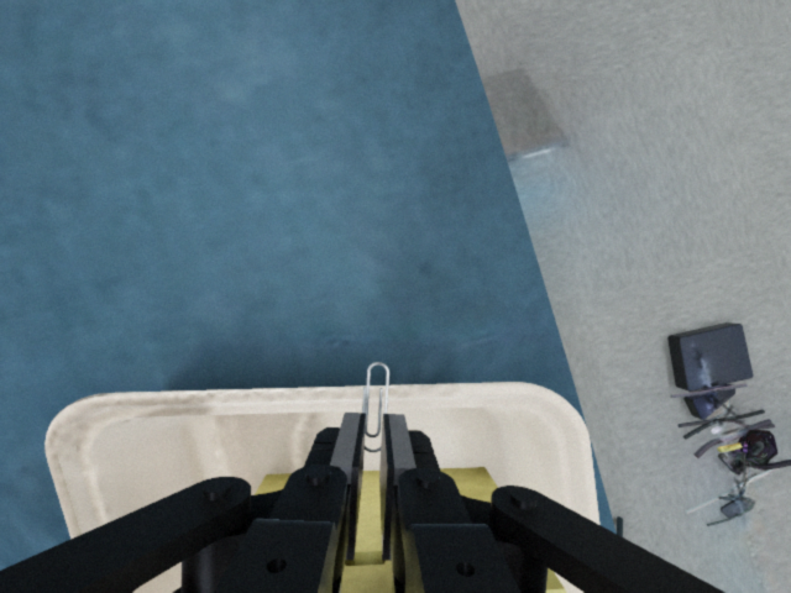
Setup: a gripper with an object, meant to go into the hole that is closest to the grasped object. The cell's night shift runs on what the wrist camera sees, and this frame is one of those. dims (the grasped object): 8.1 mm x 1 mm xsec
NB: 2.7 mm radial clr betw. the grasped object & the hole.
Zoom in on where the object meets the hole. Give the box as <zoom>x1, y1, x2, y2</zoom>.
<zoom>250, 270, 560, 580</zoom>
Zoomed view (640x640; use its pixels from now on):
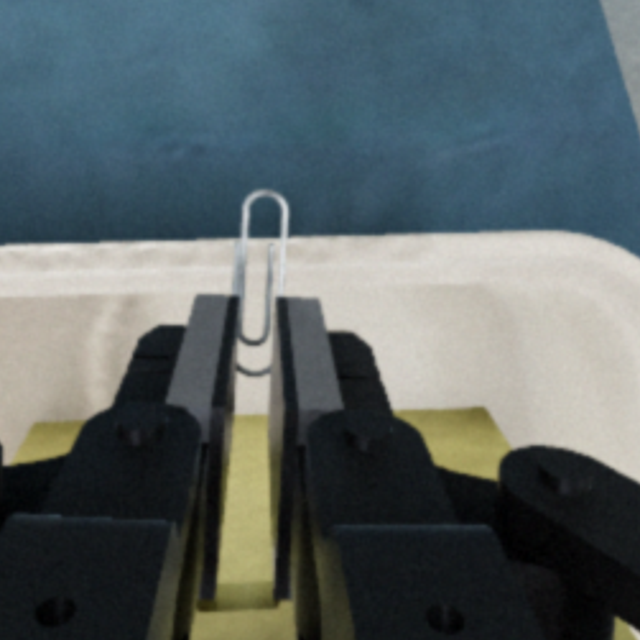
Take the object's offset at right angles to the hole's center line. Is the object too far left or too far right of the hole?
right
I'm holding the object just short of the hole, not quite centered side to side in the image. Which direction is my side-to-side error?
Rightward.
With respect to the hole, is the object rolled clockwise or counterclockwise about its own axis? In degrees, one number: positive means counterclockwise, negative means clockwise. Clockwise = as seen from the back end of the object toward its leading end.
-6.0
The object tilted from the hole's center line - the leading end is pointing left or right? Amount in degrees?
Left, 3.5°
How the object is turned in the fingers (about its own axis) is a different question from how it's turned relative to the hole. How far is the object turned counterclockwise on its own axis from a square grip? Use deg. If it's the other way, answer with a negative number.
-4.8
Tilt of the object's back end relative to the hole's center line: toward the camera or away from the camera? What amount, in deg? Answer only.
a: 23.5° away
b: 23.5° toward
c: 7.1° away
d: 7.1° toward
d
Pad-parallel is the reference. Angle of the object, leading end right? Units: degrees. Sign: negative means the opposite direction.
-0.3
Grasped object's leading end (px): (253, 376)
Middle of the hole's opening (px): (237, 596)
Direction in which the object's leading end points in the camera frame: [-0.06, 0.99, 0.13]
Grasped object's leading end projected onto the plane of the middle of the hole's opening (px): (254, 597)
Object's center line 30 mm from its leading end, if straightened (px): (251, 183)
